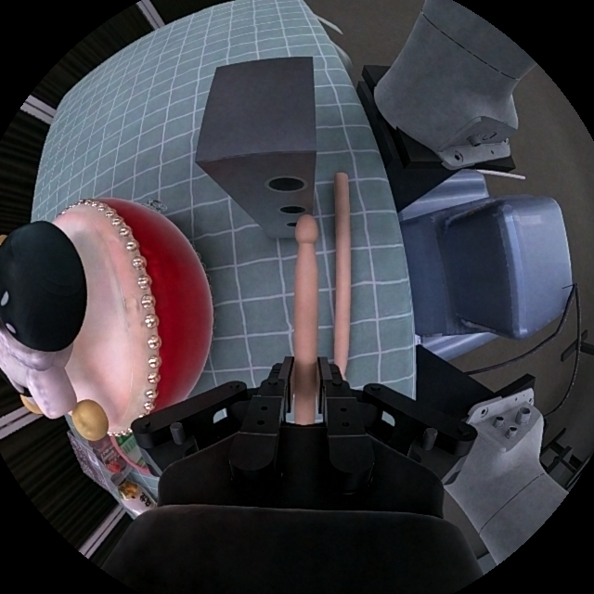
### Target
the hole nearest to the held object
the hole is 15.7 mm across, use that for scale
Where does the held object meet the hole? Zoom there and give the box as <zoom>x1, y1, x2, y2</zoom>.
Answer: <zoom>250, 200, 350, 300</zoom>
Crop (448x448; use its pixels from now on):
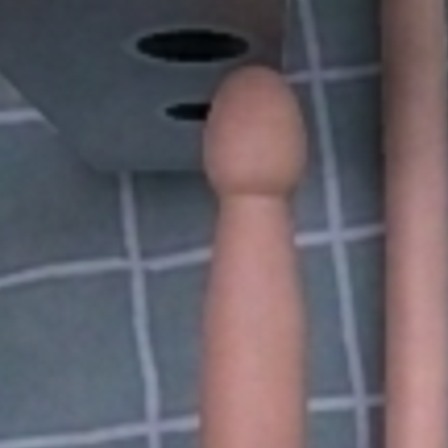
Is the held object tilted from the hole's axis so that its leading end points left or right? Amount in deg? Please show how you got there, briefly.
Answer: Leading end at [255, 67]
30 mm back along its center line: [254, 282]
If it were straight, that would be at [254, 282]
The difference has a component of 0.8 px right
At about 7.36 px/mm, that's 0.8 / 7.36 = 0.1 mm
Its rear end leans asin(0.1 / 30) = 0° that way
Final answer: 0 degrees
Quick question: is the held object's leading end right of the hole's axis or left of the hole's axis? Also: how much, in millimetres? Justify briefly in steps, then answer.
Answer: Leading end at [255, 67], hole at [193, 46]
Gap along the axis ≈ 2.4 mm
Pushed straight in, it lands at [255, 50]
Its miss has a component of 62.1 px right
Scale that way ≈ 7.29 px/mm
Offset = 62.1 / 7.29 = 8.5 mm
Final answer: right, 8.5 mm
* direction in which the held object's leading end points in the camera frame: [0.00, -0.99, -0.12]
